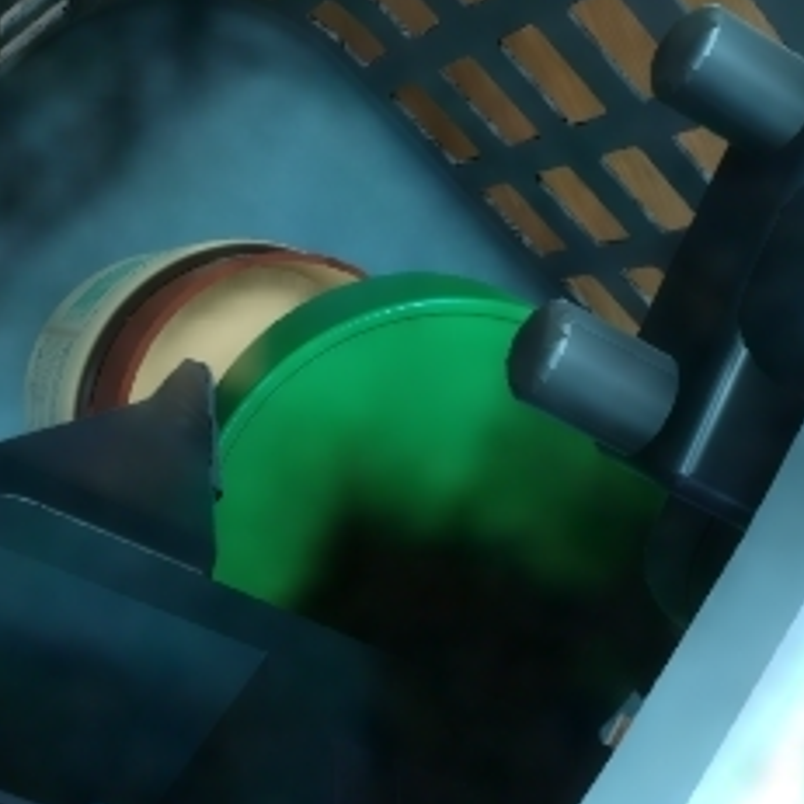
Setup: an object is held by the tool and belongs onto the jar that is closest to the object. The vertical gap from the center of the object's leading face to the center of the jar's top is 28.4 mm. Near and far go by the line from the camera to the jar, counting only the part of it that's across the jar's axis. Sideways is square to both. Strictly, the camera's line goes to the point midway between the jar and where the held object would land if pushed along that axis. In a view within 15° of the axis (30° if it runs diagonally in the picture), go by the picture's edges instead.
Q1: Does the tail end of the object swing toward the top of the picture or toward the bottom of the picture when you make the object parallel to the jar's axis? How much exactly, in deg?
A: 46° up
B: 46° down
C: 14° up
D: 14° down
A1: C
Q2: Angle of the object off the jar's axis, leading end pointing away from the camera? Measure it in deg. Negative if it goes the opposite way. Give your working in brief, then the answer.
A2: Leading end at (411, 498)
20 mm back along its center line: (445, 554)
If it were straight, that would be at (487, 526)
The difference has a component of 27.6 px nearer to the camera
At about 6.7 px/mm, that's 27.6 / 6.7 = 4.1 mm
Its tail end leans asin(4.1 / 20) = 12° that way, so its leading end points further from the camera
Final answer: 12
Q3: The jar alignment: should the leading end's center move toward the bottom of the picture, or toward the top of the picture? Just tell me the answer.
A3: Up
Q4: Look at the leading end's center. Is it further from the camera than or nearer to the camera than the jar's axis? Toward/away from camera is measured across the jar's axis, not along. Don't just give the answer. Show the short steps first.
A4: Leading end at (411, 498), jar at (292, 428)
Gap along the axis ≈ 28.4 mm
Pushed straight on, it lands at (331, 469)
Its miss has a component of 50.2 px further from the camera
Scale that way ≈ 5.42 px/mm
Offset = 50.2 / 5.42 = 9.3 mm
Final answer: Further
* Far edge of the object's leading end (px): (604, 573)
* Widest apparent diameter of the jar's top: 364 px
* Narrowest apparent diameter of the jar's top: 322 px
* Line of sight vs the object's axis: 23°
